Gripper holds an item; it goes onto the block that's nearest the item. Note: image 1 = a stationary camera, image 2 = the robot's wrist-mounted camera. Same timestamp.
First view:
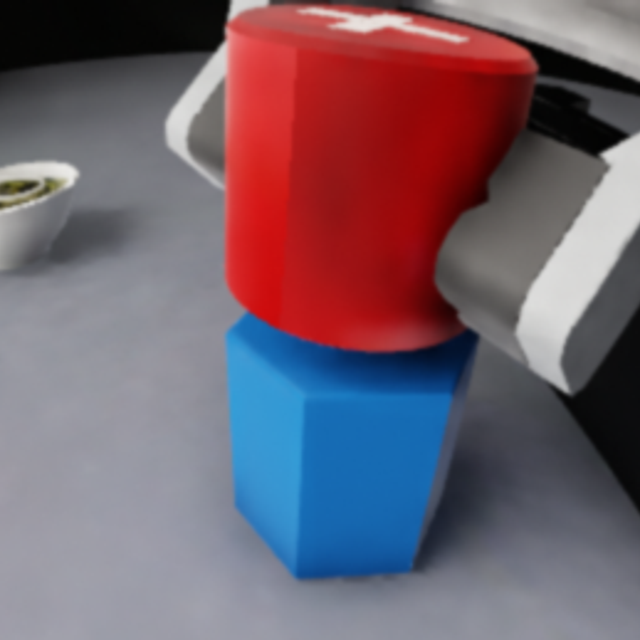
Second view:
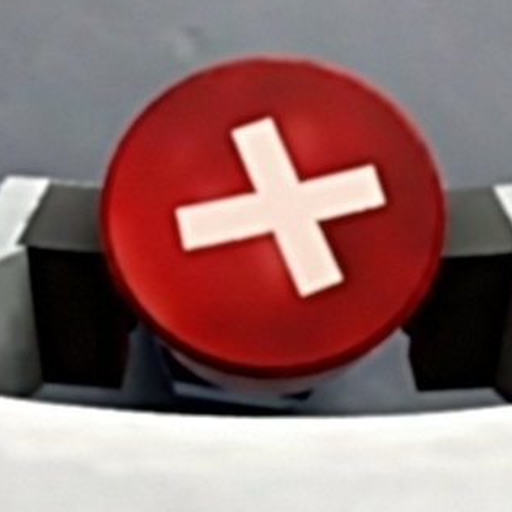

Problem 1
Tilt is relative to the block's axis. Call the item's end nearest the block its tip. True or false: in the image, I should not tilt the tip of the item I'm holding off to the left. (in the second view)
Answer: False

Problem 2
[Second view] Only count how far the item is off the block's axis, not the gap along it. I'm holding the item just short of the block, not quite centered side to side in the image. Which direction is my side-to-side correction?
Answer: Leftward.
